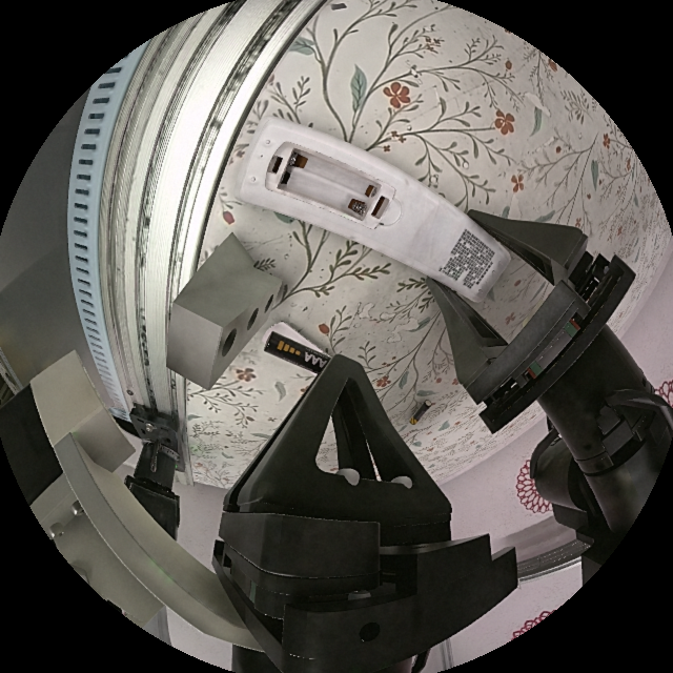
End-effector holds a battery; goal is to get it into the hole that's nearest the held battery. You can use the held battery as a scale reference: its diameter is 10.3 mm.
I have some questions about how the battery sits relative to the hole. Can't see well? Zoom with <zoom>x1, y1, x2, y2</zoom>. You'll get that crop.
<zoom>200, 240, 360, 400</zoom>
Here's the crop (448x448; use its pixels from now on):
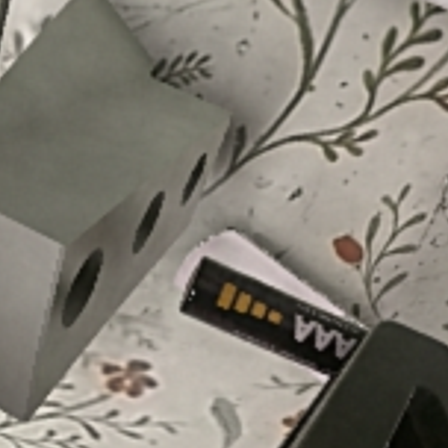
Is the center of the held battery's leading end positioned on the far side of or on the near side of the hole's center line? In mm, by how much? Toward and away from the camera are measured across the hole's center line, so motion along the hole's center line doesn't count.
Unclear from this view: probably between 4.0 mm to the near side and 6.0 mm to the far side. A closer look or another angle would help.
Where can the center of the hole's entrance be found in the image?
[148, 222]
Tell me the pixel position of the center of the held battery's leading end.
[188, 282]
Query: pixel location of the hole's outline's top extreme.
[163, 190]
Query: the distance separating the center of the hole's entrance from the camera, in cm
11.3 cm
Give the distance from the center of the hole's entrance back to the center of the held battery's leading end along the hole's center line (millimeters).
10.2 mm
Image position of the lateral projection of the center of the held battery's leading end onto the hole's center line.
[203, 248]
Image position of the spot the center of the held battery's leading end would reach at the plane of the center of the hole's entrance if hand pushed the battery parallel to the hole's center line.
[133, 256]
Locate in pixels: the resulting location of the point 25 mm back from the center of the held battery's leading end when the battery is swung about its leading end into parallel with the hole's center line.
[328, 345]
